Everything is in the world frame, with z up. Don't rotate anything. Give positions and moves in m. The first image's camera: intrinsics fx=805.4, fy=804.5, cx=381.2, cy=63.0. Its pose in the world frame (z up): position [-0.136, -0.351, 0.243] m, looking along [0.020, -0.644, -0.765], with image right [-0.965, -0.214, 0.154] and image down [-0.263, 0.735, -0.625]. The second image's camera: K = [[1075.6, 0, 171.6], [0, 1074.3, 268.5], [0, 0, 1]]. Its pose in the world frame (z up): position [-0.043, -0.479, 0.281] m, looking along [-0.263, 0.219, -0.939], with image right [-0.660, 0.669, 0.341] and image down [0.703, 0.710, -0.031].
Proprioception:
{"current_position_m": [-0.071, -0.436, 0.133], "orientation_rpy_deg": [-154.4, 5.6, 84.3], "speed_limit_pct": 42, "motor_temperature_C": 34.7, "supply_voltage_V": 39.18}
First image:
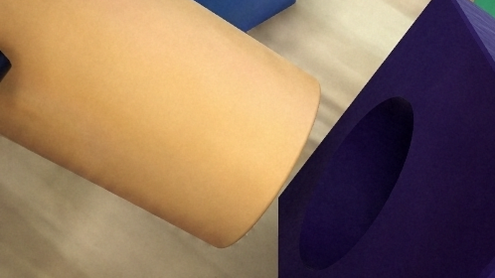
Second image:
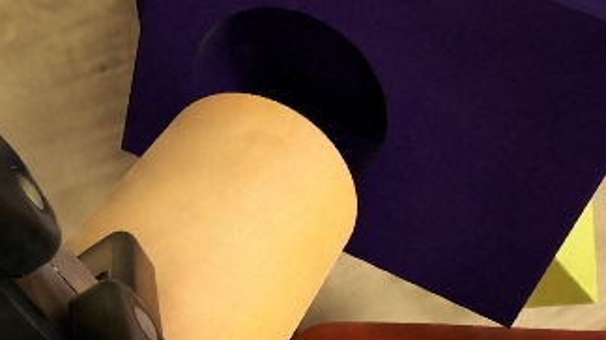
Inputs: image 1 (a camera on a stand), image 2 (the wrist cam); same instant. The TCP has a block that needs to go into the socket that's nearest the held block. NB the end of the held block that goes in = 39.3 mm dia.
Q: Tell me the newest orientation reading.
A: [-154.4, 5.6, 84.3]
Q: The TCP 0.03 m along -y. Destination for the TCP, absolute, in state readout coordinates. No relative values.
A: [-0.071, -0.466, 0.133]
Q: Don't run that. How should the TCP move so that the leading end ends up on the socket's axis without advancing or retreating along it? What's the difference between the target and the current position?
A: [-0.001, -0.005, 0.002]
